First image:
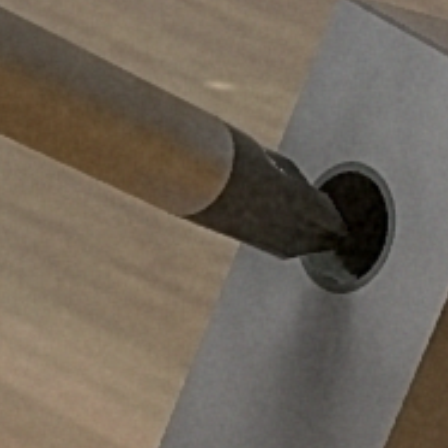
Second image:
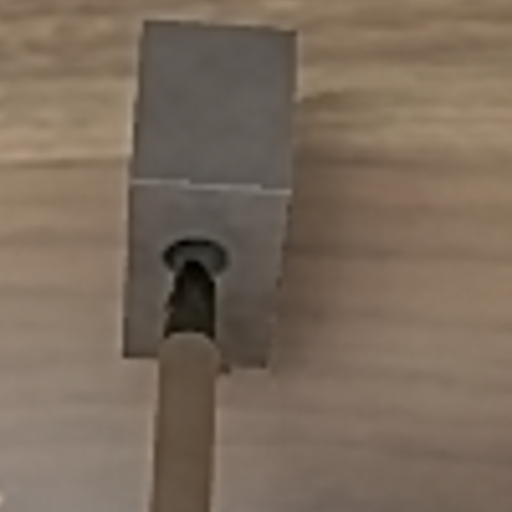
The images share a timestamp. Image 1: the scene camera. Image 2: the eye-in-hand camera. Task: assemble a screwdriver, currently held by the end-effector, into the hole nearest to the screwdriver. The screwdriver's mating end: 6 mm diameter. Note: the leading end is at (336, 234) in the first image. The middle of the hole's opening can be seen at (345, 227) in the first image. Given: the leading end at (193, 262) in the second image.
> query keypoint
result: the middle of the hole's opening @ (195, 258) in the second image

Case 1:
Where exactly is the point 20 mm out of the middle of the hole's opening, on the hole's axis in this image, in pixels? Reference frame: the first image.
(105, 181)
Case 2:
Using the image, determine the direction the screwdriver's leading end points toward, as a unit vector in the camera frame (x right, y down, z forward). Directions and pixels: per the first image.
[0.57, 0.17, 0.80]
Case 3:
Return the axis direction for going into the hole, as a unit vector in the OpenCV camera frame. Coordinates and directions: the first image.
[0.65, 0.02, 0.76]
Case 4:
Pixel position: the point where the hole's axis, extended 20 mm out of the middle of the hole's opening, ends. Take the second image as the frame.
(186, 409)
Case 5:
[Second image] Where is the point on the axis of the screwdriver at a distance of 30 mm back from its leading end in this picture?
(182, 465)
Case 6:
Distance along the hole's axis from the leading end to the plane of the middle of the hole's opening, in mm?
0 mm
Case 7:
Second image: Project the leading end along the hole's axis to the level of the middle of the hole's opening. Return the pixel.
(193, 261)
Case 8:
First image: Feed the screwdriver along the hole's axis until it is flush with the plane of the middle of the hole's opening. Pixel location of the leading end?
(339, 235)
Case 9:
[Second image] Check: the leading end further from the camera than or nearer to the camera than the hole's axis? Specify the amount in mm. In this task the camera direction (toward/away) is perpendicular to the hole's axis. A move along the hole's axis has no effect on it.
Further, 1 mm
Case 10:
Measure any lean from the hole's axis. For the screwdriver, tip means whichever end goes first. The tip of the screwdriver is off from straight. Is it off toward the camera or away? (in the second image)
away
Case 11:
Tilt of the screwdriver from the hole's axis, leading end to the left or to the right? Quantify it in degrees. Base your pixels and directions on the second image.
Left, 0.2°
